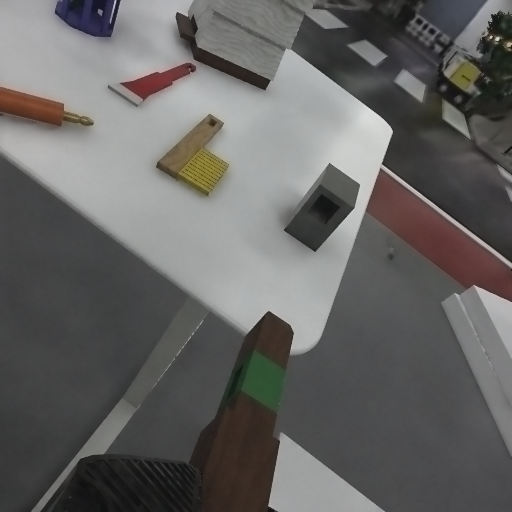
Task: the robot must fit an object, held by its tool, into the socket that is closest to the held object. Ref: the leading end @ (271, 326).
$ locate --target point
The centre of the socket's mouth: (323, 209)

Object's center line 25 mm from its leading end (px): (260, 363)
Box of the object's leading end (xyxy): [251, 309, 291, 343]
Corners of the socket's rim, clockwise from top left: (321, 193), (340, 207), (325, 224), (307, 212)
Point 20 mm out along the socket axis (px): (318, 222)
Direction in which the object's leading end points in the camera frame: [0.21, -0.47, 0.86]
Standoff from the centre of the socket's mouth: 128 mm
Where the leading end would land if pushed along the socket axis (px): (319, 207)
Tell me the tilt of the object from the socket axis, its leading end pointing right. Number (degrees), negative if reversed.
-3.9
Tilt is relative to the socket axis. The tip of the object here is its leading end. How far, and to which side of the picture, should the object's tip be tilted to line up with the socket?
3.9° to the right
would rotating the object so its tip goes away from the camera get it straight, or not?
no
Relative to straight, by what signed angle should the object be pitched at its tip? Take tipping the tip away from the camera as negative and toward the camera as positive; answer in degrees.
+6.9°
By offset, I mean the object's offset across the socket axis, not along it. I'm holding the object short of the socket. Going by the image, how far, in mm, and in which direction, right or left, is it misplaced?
3 mm, left
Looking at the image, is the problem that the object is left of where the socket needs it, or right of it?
It's left of it.
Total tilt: 7.9°
